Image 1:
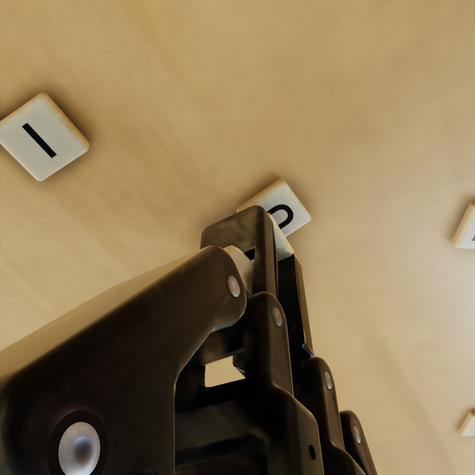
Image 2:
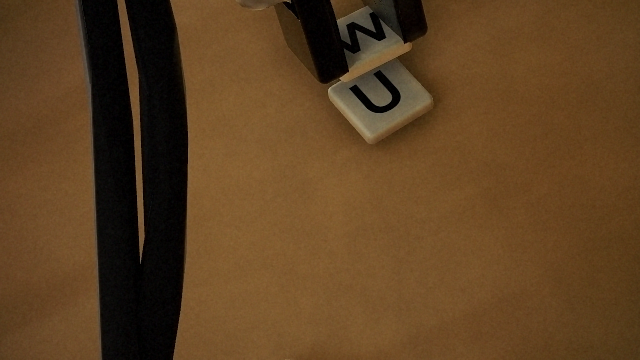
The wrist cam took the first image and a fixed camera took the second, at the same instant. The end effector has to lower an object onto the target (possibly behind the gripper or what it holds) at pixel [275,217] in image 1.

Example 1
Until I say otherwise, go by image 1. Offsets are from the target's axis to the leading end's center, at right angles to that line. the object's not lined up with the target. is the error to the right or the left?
to the left

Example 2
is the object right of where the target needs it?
no

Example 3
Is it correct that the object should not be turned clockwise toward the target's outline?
Yes

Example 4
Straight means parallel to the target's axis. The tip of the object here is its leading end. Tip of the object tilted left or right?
Right

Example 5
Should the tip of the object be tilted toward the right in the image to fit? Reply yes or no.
no

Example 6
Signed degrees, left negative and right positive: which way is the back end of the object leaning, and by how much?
-14°

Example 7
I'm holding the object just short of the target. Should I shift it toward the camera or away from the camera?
I should shift it toward the camera.

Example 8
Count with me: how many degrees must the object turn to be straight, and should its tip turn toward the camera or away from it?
3 degrees, away from the camera.

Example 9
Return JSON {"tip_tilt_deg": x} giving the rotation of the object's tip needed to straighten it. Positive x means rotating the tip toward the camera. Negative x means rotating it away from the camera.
{"tip_tilt_deg": -3}

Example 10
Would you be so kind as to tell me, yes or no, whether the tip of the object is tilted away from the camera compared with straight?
No
